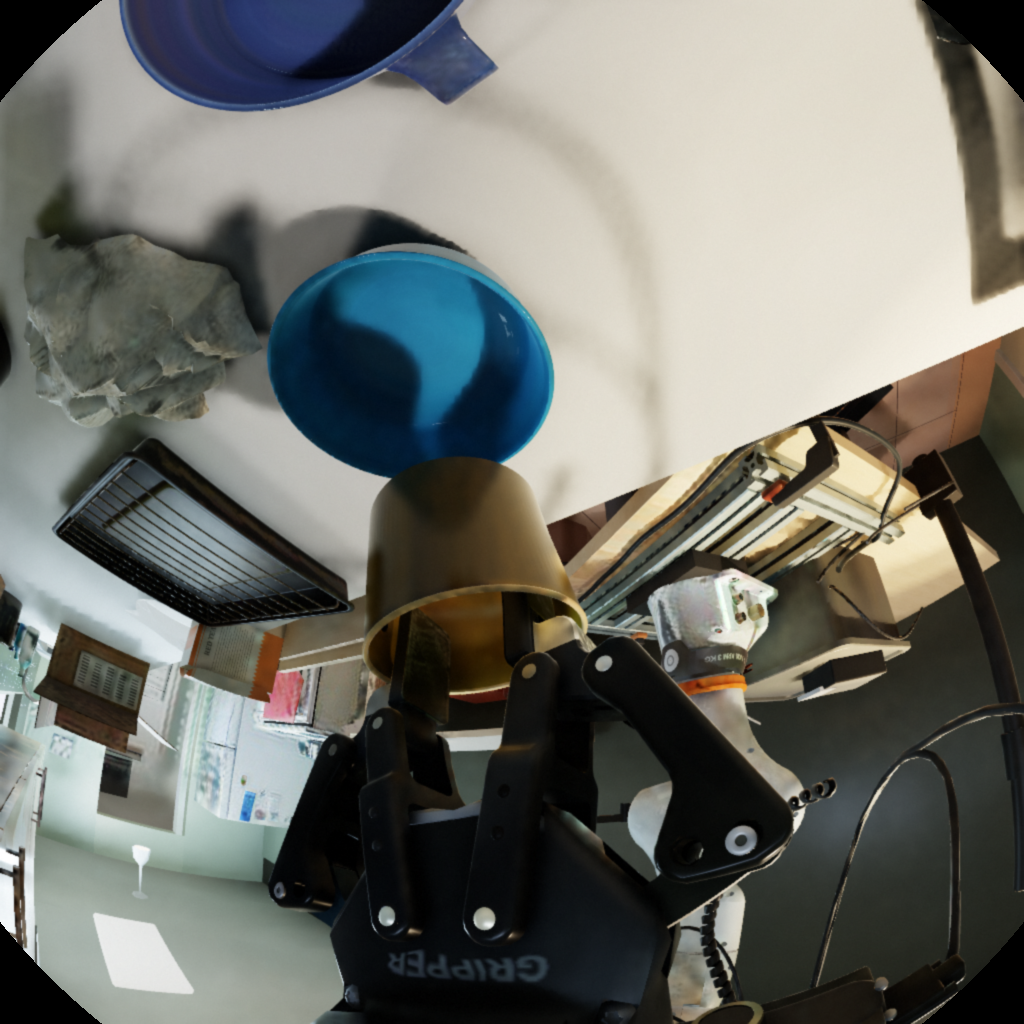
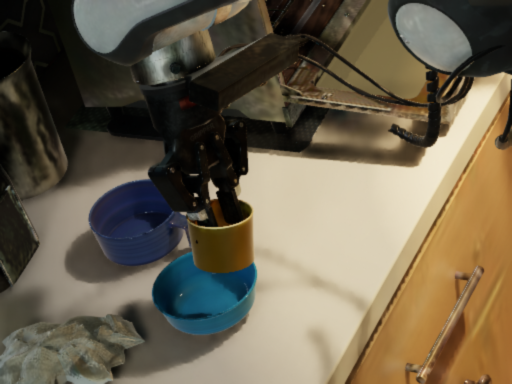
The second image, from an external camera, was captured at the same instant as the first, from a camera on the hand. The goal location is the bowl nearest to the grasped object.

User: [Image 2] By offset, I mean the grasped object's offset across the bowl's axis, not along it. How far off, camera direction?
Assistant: 24.3 mm too close to the camera.
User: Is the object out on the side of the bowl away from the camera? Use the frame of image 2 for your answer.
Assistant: No
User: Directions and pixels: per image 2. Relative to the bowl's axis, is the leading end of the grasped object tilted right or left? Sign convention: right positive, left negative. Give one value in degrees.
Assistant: -10
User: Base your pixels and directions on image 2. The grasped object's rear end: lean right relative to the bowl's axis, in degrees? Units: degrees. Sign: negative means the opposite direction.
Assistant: +10
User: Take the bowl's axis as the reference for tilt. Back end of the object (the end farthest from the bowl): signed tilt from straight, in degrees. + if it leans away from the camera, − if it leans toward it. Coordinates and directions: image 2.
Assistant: 11°
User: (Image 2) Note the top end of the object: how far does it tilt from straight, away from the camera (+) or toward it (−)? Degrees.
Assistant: 11°
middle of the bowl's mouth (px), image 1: [404, 390]
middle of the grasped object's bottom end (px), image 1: [454, 520]
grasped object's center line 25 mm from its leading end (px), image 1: [463, 573]
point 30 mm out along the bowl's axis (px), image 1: [389, 445]
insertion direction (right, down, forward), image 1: [0.02, -0.82, 0.57]
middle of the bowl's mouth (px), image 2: [204, 282]
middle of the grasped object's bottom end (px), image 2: [224, 259]
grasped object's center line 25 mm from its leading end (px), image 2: [222, 238]
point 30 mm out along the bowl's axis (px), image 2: [197, 261]
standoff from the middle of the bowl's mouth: 41.2 mm
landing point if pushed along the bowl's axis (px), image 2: [233, 288]
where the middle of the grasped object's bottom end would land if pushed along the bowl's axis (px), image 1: [463, 442]
